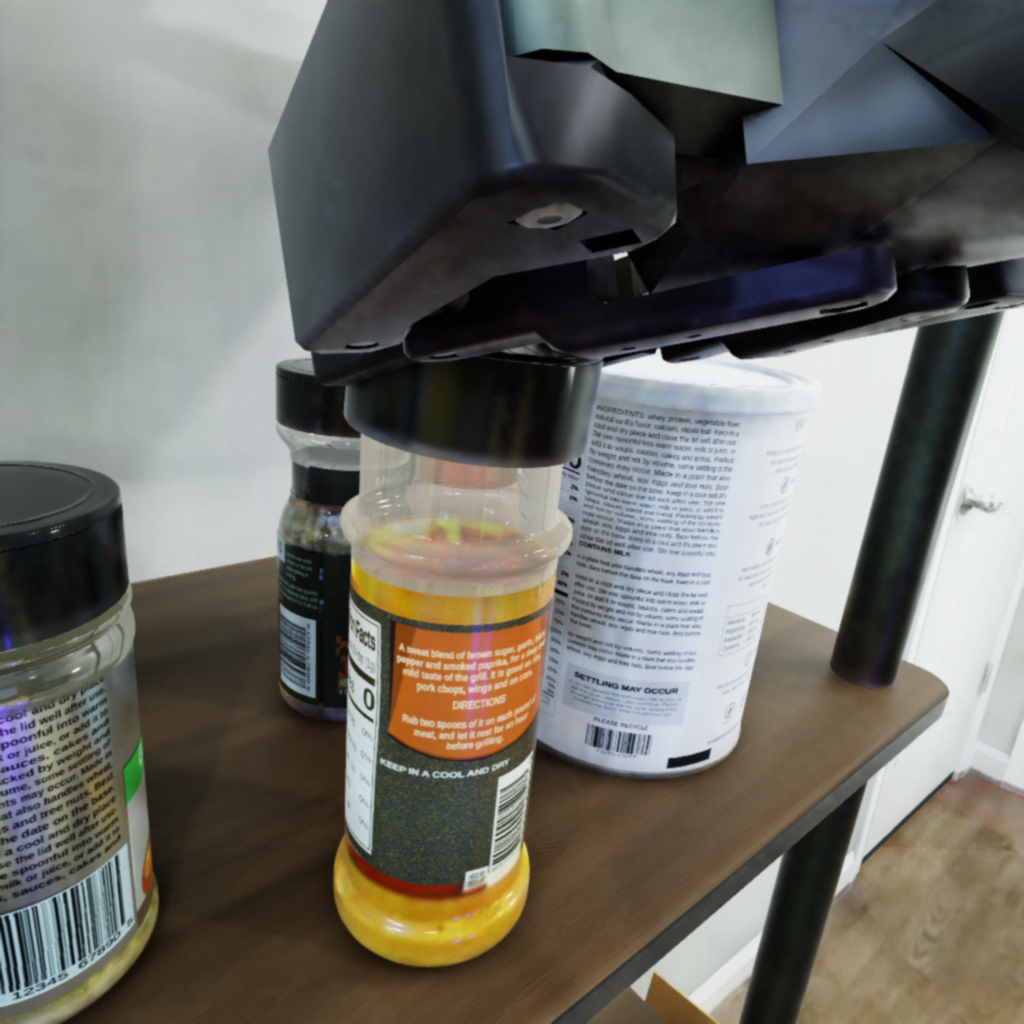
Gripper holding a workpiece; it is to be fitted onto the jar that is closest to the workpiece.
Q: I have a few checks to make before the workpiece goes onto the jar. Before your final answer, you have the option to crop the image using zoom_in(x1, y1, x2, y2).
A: zoom_in(250, 320, 710, 780)
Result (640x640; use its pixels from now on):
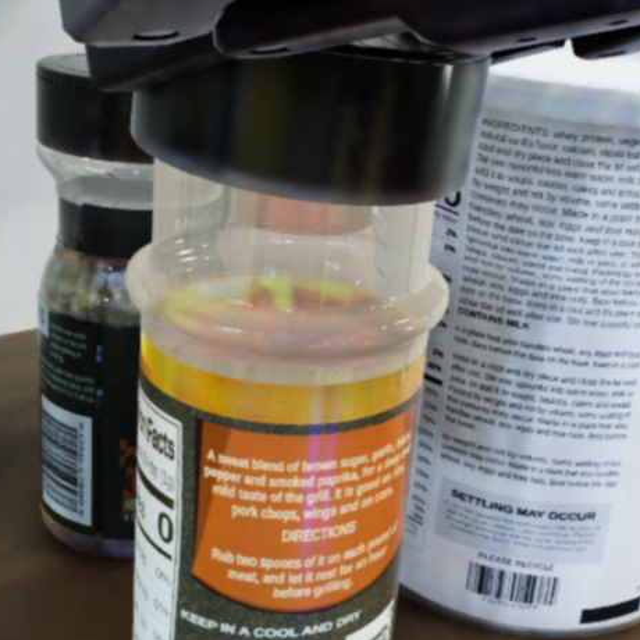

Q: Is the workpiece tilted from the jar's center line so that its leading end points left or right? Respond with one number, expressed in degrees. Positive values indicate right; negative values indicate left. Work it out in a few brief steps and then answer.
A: Leading end at (301, 148)
10 mm back along its center line: (310, 89)
If it were straight, that would be at (306, 87)
The difference has a component of 4.3 px right
At about 6.24 px/mm, that's 4.3 / 6.24 = 0.7 mm
Its upper end leans asin(0.7 / 10) = 4° that way, so its leading end points left
Answer: -4

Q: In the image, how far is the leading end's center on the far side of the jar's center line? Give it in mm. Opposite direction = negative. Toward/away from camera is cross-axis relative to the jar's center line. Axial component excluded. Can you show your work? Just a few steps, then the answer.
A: Leading end at (301, 148), jar at (290, 260)
Gap along the axis ≈ 19.4 mm
Pushed straight on, it lands at (293, 260)
Its miss has a component of 0.1 px away from the camera
Scale that way ≈ 1.86 px/mm
Offset = 0.1 / 1.86 = 0.1 mm
Answer: 0.1

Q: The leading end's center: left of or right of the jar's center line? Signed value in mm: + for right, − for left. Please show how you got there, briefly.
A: Leading end at (301, 148), jar at (290, 260)
Gap along the axis ≈ 19.4 mm
Pushed straight on, it lands at (293, 260)
Its miss has a component of 2.7 px right
Scale that way ≈ 5.89 px/mm
Offset = 2.7 / 5.89 = 0.5 mm
Answer: 0.5

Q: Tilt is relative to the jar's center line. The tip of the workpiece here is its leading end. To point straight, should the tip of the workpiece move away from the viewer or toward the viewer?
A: toward
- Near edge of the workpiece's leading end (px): (297, 201)
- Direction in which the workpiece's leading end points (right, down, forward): [-0.16, 0.92, 0.36]
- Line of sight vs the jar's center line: 72°
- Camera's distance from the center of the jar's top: 17.1 cm
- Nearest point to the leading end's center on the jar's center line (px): (298, 148)
